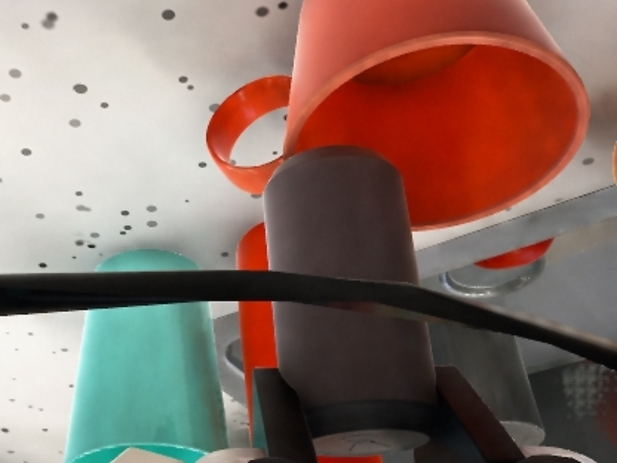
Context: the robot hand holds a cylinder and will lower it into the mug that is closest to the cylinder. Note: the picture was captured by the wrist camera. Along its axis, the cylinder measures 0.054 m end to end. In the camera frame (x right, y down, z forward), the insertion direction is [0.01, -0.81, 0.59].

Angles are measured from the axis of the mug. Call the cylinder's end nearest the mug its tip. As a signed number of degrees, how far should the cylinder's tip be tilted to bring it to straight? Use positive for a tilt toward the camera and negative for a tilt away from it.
-11°
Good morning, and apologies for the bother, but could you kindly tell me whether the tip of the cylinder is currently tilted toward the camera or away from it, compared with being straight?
Toward
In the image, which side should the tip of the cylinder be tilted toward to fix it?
Left
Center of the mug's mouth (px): [431, 146]
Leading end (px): [329, 173]
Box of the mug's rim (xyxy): [293, 43, 576, 227]
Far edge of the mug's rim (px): [440, 225]
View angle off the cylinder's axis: 62°
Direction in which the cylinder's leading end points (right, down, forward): [-0.02, -0.90, 0.43]
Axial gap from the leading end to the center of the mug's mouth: 2.8 mm
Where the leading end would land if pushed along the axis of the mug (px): [328, 163]
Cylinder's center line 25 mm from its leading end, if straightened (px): [344, 277]
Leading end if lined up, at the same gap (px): [433, 157]
